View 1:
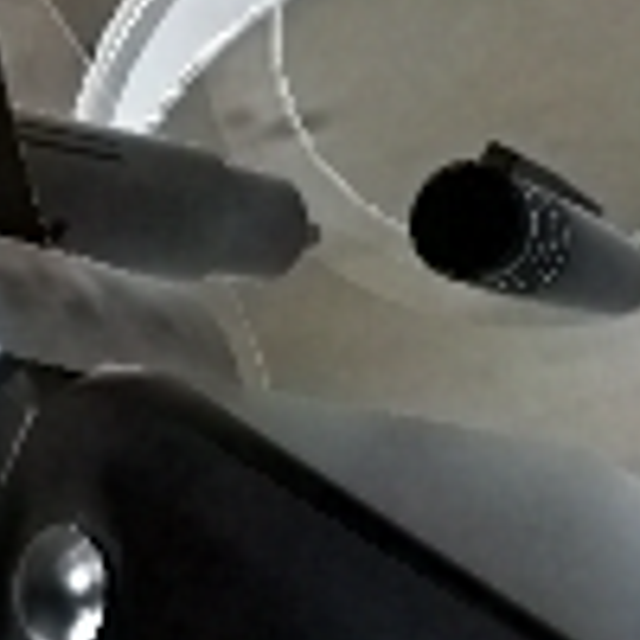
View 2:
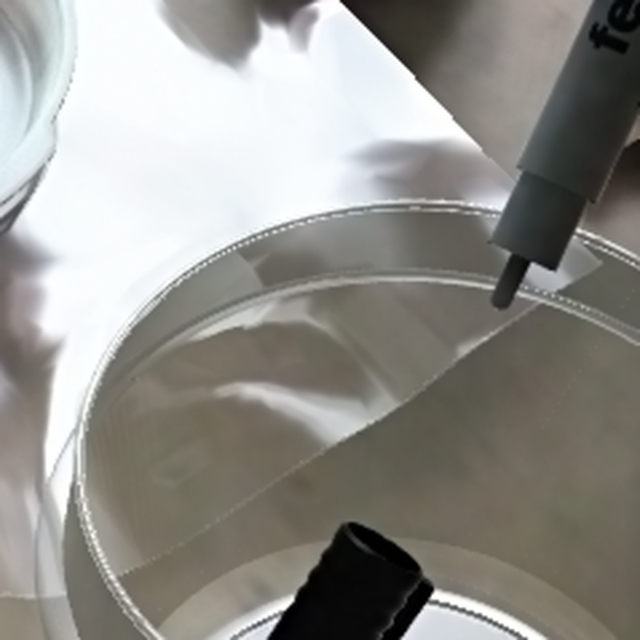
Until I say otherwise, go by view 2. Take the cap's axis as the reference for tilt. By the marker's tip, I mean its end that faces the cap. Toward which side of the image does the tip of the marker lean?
Right
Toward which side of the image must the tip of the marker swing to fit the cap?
Left
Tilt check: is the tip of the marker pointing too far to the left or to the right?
right
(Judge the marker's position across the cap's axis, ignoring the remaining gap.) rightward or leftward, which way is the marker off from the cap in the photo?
leftward
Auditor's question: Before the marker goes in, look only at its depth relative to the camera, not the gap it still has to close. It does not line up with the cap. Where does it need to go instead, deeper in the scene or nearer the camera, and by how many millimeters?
Deeper in the scene, 5 mm
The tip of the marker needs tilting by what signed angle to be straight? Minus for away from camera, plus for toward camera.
-7°
